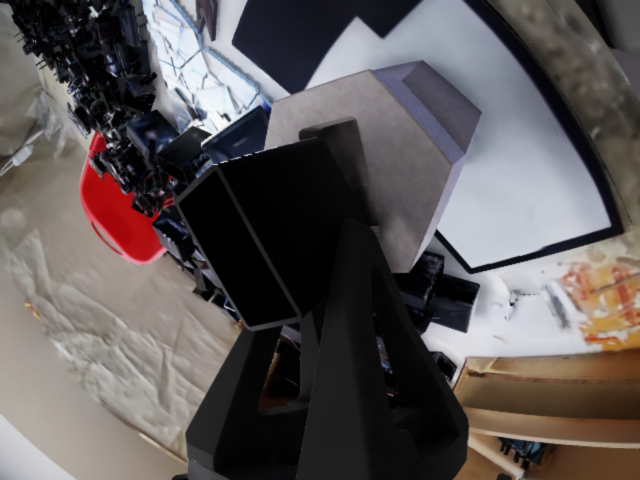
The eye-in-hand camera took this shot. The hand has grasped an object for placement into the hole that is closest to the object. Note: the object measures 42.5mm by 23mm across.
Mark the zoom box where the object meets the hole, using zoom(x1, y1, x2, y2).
zoom(200, 80, 500, 380)
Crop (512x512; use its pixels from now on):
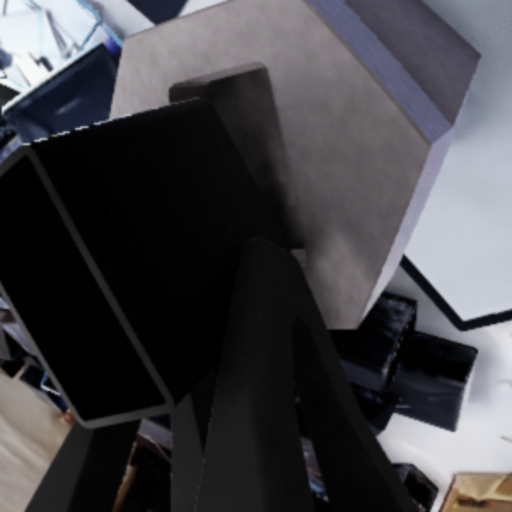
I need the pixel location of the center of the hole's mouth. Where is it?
(235, 173)
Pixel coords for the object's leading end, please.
(215, 203)
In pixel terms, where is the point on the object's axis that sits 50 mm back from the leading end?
(59, 298)
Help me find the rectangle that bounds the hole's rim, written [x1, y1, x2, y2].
[165, 58, 308, 274]
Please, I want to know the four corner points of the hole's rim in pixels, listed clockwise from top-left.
(165, 86), (265, 58), (308, 268), (209, 274)
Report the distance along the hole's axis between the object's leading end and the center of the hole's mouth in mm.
3.0 mm
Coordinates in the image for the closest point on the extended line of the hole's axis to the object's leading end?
(229, 175)
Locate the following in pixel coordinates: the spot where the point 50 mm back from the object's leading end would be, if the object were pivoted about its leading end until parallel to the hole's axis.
(48, 279)
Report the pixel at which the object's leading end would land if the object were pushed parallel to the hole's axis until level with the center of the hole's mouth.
(222, 200)
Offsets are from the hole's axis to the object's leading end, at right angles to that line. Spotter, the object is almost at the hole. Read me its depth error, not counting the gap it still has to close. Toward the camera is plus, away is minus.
-5.8 mm
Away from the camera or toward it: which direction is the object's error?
Away from the camera.
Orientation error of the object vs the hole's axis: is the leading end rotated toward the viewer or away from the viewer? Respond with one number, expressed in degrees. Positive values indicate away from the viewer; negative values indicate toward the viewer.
+1
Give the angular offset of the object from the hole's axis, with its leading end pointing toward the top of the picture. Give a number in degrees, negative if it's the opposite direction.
+4
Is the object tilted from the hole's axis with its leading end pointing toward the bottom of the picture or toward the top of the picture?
up
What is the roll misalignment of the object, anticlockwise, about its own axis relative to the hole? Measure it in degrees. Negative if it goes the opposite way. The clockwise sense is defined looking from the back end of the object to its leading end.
+16
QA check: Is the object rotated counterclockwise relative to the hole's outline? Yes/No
Yes
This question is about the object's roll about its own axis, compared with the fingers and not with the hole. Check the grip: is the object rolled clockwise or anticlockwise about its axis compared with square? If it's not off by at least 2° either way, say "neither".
anticlockwise
